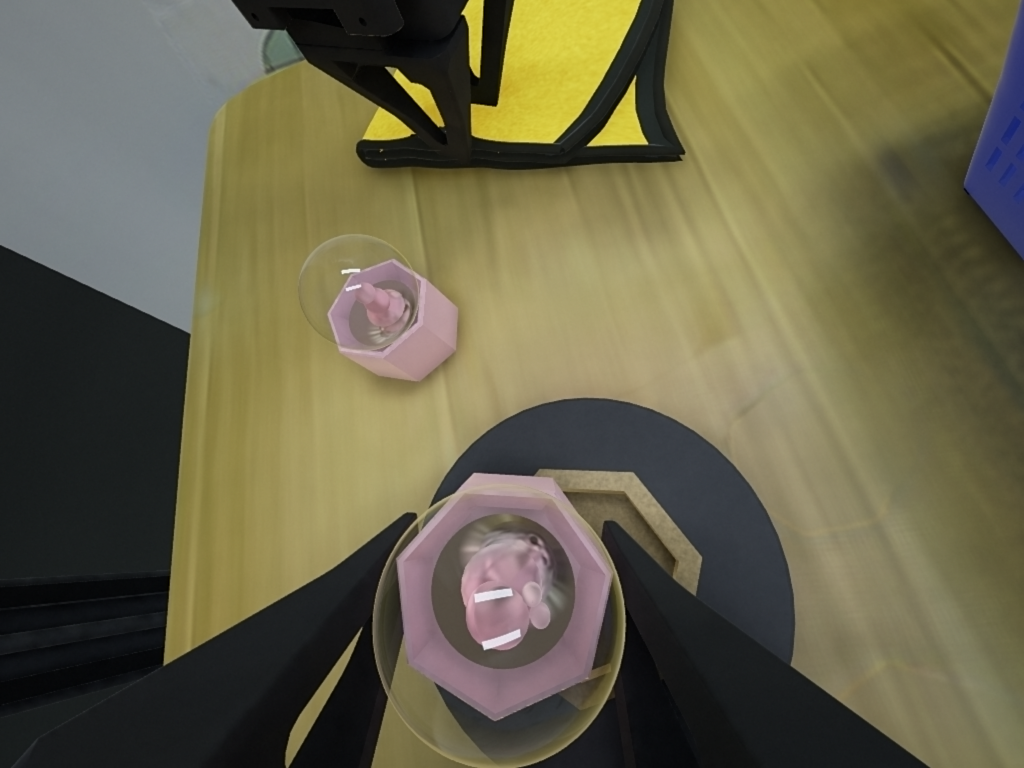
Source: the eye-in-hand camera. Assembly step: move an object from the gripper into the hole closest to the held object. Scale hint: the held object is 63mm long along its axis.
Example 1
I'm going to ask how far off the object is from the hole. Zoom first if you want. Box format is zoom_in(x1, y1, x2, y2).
zoom_in(250, 238, 780, 768)
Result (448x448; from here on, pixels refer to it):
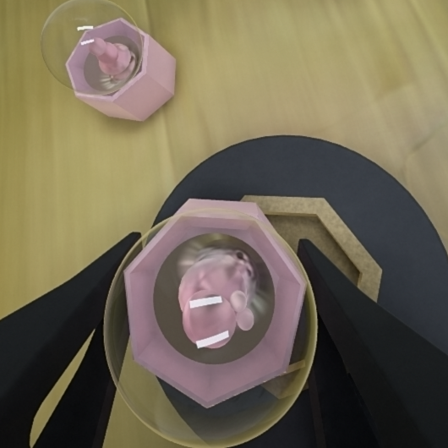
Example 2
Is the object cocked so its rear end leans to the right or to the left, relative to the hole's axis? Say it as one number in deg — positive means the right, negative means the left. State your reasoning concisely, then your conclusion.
Leading end at (218, 273)
50 mm back along its center line: (211, 318)
If it were straight, that would be at (152, 283)
The difference has a component of 56.8 px to the right
At about 4.81 px/mm, that's 56.8 / 4.81 = 11.8 mm
Its rear end leans asin(11.8 / 50) = 14° that way, so its leading end points to the left
=> 14
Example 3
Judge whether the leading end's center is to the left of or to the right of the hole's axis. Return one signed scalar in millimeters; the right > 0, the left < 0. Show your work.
Leading end at (218, 273), hole at (281, 284)
Gap along the axis ≈ 10.6 mm
Pushed straight in, it lands at (226, 272)
Its miss has a component of 54.9 px to the left
Scale that way ≈ 2.9 px/mm
Offset = 54.9 / 2.9 = 18.9 mm
=> -18.9
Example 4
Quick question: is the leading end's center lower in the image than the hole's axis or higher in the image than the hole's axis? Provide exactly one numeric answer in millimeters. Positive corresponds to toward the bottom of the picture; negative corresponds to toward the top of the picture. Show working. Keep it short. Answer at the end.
Leading end at (218, 273), hole at (281, 284)
Gap along the axis ≈ 10.6 mm
Pushed straight in, it lands at (226, 272)
Its miss has a component of 12.0 px toward the top of the picture
Scale that way ≈ 3.18 px/mm
Offset = 12.0 / 3.18 = 3.8 mm
=> -3.8
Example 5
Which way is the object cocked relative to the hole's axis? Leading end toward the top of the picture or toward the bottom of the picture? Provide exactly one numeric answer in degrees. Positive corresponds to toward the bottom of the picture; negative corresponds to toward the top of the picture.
-7
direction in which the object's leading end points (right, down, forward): [0.02, 0.22, 0.98]
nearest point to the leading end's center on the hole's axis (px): (277, 287)
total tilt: 15°
